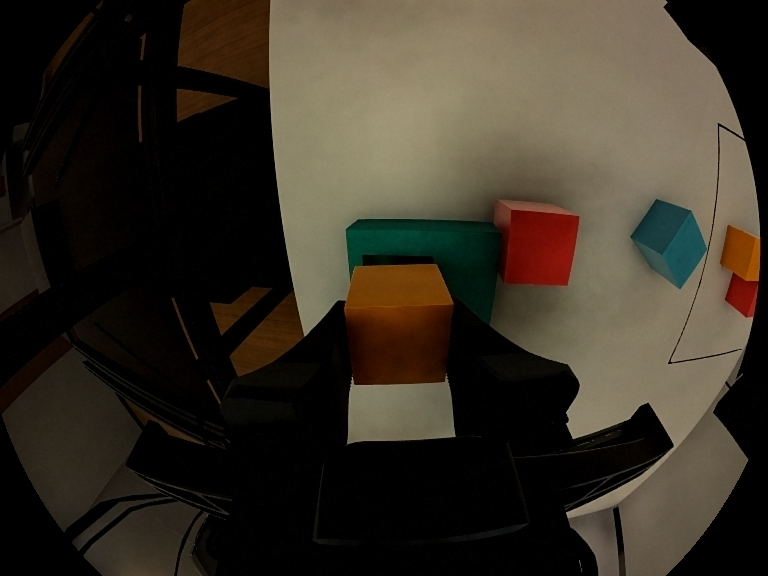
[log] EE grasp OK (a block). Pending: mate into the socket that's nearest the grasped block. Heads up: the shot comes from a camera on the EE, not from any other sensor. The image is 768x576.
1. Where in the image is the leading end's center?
(396, 300)
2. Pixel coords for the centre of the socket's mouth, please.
(397, 287)
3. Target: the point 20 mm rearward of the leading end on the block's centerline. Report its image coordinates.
(398, 322)
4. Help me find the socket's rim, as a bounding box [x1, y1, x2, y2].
[362, 254, 433, 318]
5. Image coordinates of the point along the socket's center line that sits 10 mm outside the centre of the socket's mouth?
(395, 295)
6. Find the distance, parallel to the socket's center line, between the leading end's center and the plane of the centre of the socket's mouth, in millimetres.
23.1 mm
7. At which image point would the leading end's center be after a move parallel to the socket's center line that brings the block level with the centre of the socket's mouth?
(402, 282)
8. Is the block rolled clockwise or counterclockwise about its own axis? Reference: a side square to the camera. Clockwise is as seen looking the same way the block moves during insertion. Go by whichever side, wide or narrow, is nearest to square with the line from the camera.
clockwise
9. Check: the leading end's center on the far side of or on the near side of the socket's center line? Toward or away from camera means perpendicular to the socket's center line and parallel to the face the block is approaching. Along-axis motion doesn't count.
near side
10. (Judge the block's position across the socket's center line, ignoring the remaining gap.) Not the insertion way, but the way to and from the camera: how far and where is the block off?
4.5 mm too close to the camera
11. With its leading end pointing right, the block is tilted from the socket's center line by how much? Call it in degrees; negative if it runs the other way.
-9
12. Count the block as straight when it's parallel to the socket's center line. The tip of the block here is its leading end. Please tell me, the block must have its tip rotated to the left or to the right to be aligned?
To the right.
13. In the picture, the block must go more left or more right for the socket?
More left
